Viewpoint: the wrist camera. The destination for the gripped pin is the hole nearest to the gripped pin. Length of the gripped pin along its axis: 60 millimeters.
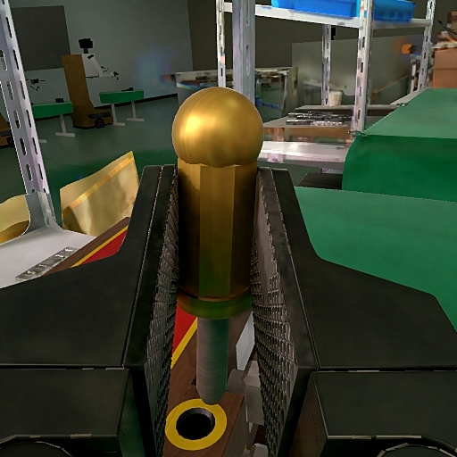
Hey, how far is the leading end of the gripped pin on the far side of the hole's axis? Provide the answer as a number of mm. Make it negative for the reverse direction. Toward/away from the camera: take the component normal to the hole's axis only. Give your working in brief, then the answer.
Lower end at (211, 398), hole at (195, 422)
Gap along the axis ≈ 6.6 mm
Pushed straight in, it lands at (213, 422)
Its miss has a component of 2.1 px nearer to the camera
Scale that way ≈ 3.9 px/mm
Offset = 2.1 / 3.9 = 0.5 mm
Answer: -0.5
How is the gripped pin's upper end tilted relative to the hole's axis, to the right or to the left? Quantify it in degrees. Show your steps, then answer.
Lower end at (211, 398)
50 mm back along its center line: (217, 154)
If it were straight, that would be at (187, 154)
The difference has a component of 29.4 px to the right
At about 6.43 px/mm, that's 29.4 / 6.43 = 4.6 mm
Its upper end leans asin(4.6 / 50) = 5° that way, so its lower end points to the left
Answer: 5° right
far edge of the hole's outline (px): (194, 409)
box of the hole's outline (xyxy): [178, 409, 212, 437]
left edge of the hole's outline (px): (178, 425)
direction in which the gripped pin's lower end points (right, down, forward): [-0.04, 0.92, 0.39]
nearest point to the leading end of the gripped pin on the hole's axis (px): (192, 398)
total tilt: 5°
